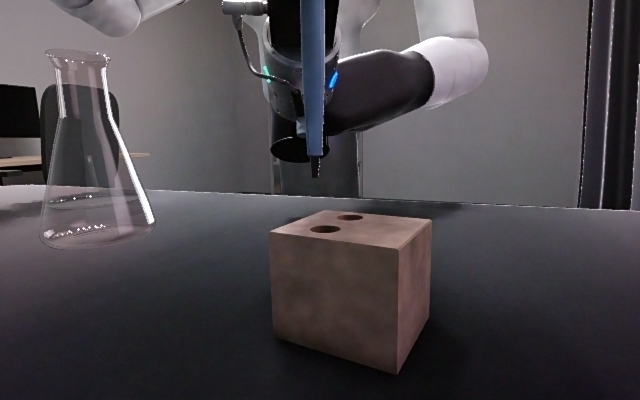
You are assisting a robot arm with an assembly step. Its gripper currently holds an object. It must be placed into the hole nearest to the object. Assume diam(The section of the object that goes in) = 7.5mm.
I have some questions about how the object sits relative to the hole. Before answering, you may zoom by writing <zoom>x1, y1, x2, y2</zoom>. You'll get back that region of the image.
<zoom>250, 110, 410, 270</zoom>
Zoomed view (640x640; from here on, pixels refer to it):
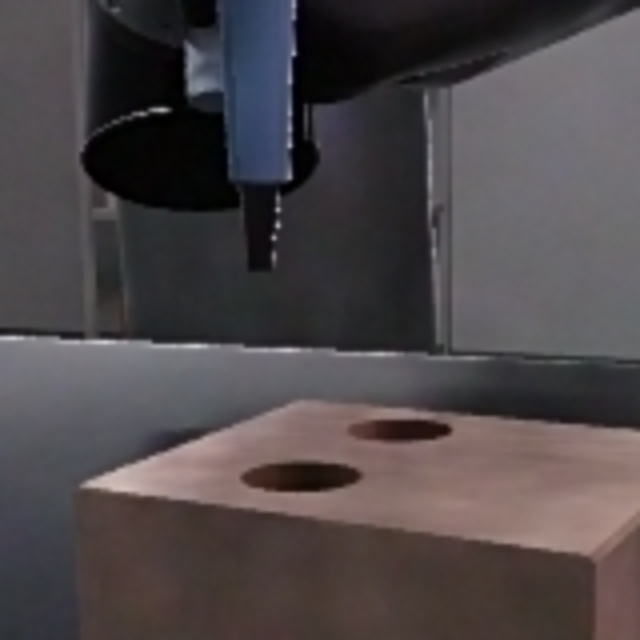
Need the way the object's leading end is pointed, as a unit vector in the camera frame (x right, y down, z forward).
[0.01, 0.99, 0.15]
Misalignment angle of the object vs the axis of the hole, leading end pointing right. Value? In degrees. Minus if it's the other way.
0
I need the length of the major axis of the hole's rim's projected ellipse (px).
122
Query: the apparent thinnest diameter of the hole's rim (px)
31
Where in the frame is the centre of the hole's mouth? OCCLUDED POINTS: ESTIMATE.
[301, 476]
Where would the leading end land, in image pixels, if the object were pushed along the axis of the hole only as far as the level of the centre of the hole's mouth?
[265, 471]
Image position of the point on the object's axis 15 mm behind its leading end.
[258, 117]
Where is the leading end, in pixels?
[260, 270]
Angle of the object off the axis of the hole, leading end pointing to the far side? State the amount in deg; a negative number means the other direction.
-1
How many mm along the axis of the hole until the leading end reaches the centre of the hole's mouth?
21 mm
